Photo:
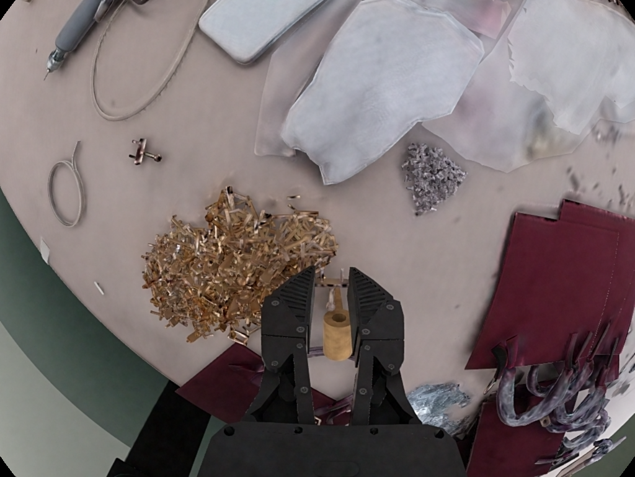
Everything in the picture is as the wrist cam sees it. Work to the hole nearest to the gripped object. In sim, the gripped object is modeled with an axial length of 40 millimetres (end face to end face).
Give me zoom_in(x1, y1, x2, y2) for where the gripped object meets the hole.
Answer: zoom_in(280, 260, 380, 360)
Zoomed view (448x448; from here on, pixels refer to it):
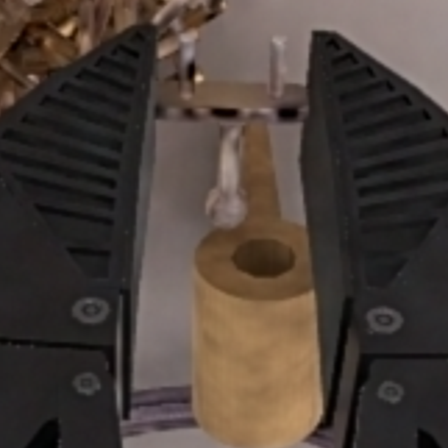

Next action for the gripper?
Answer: Tilt the gripped object's tail end 5 degrees away from the camera, pivoting on its leading end. Move the gripped object 0.7 cm right and 0.8 cm towards the camera. Then guide it straight in.

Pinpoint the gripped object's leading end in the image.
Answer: (226, 222)

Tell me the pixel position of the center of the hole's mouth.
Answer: (264, 257)

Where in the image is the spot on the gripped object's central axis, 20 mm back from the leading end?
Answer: (229, 135)

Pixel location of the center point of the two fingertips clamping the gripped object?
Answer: (231, 96)

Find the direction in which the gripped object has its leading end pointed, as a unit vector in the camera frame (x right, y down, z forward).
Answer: [0.00, 0.90, 0.43]

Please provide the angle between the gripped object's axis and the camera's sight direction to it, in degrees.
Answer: 49

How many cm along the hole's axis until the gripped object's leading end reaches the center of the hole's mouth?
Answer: 0.2 cm

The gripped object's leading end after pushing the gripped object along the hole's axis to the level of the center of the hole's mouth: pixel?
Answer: (226, 231)
